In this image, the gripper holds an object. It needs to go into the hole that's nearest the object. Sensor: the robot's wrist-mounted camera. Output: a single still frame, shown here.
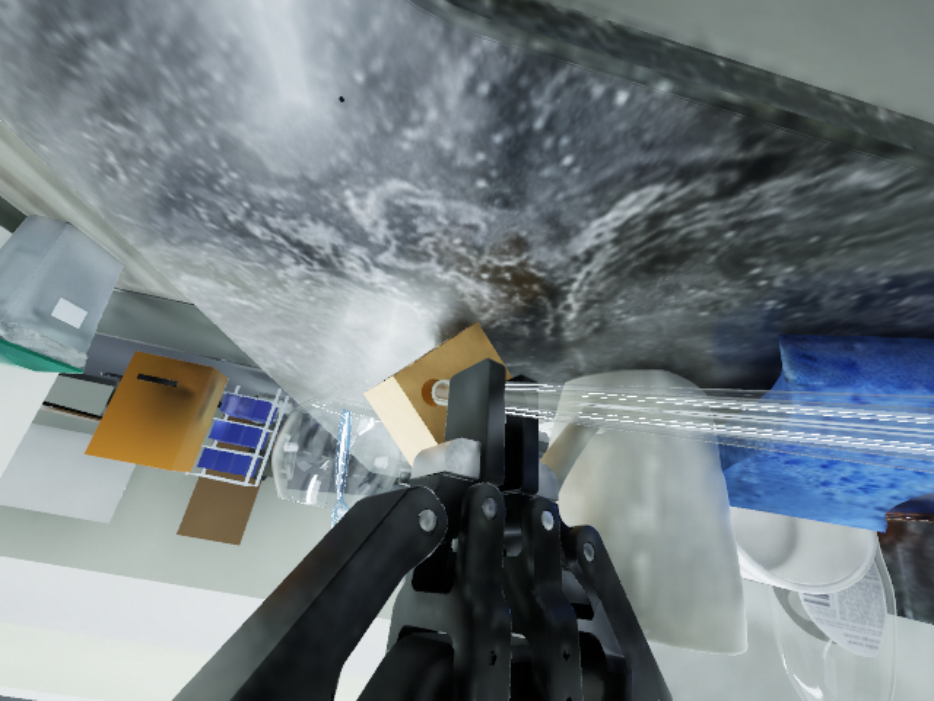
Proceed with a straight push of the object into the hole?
Not yet. Tilt the object's back end 12° toward the top of the picture and 2° to the near side, pivoting on its leading end. Shift the object 1.0 mm toward the top of the picture and 2.4 mm to the near side. Then push it straight in.
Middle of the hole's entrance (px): (434, 392)
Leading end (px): (442, 392)
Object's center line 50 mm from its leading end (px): (528, 399)
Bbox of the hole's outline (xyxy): [421, 378, 447, 406]
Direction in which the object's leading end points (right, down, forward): [-0.56, 0.04, 0.82]
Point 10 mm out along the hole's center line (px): (445, 388)
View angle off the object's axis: 31°
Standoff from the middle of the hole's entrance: 2.0 mm
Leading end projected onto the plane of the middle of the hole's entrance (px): (440, 393)
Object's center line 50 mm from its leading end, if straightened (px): (513, 367)
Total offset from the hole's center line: 2.6 mm
